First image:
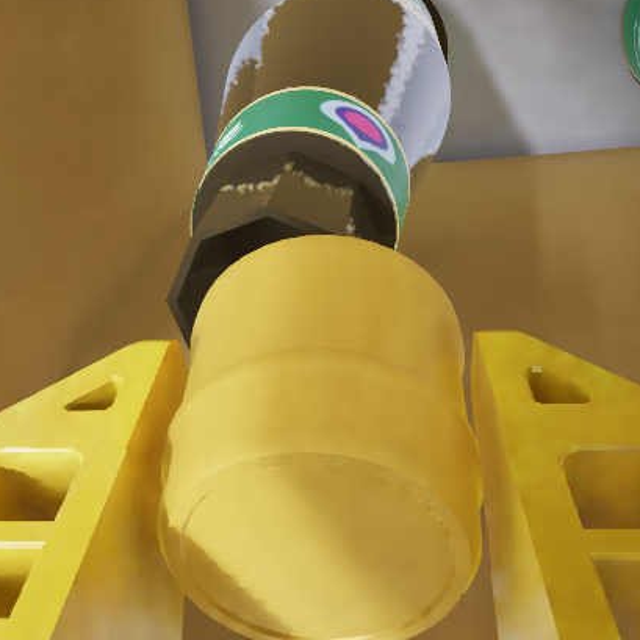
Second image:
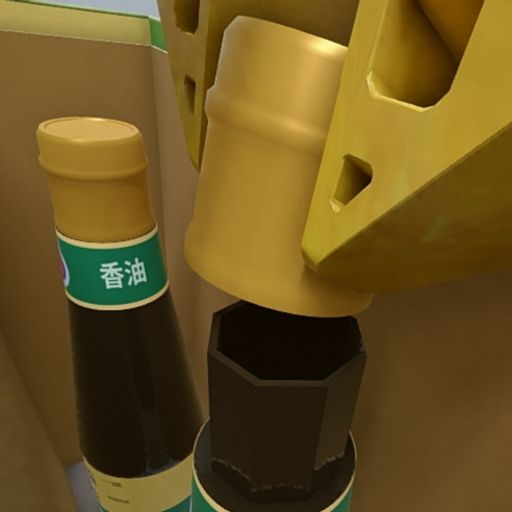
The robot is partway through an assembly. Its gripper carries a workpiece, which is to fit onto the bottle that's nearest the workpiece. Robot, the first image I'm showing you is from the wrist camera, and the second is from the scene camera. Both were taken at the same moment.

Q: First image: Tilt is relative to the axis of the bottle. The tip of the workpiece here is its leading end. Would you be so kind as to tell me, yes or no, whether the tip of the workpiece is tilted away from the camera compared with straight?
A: No

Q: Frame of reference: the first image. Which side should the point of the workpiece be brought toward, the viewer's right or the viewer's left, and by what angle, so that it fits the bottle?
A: The viewer's right, 6°

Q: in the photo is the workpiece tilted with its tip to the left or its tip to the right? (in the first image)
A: left

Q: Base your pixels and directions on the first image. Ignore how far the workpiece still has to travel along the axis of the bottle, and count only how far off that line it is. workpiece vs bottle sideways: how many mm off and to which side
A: 9 mm, right

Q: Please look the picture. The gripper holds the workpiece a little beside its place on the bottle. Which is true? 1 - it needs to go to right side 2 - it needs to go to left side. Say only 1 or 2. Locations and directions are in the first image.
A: 2
